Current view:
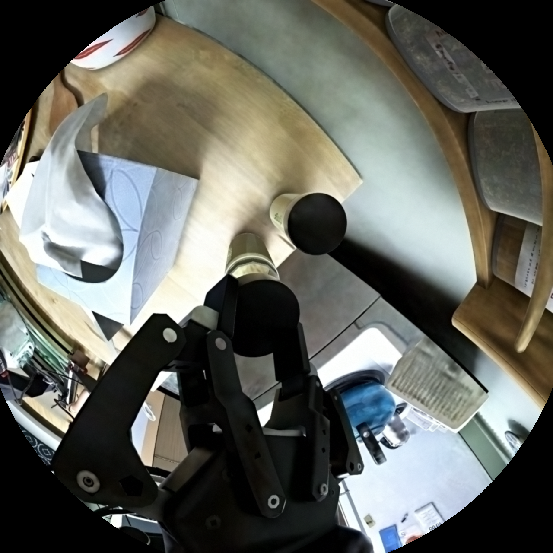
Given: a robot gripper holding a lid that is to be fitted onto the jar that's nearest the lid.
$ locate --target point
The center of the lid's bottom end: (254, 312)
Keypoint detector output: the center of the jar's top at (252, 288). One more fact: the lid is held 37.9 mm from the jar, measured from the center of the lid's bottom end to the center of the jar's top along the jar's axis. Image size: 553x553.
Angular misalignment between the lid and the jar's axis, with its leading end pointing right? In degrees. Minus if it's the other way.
-14.3
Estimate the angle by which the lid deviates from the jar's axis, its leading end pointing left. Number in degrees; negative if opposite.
+14.3
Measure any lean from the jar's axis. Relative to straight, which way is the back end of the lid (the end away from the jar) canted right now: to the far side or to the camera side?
Camera side
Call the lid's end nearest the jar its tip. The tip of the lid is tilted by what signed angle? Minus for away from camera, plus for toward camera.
-5.1°
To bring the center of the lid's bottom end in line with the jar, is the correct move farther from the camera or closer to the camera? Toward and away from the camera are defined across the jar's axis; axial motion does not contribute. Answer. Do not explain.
farther
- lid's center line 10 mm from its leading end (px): (259, 319)
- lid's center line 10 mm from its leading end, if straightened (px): (255, 321)
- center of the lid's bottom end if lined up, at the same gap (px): (257, 315)
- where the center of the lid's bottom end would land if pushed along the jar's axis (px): (250, 286)
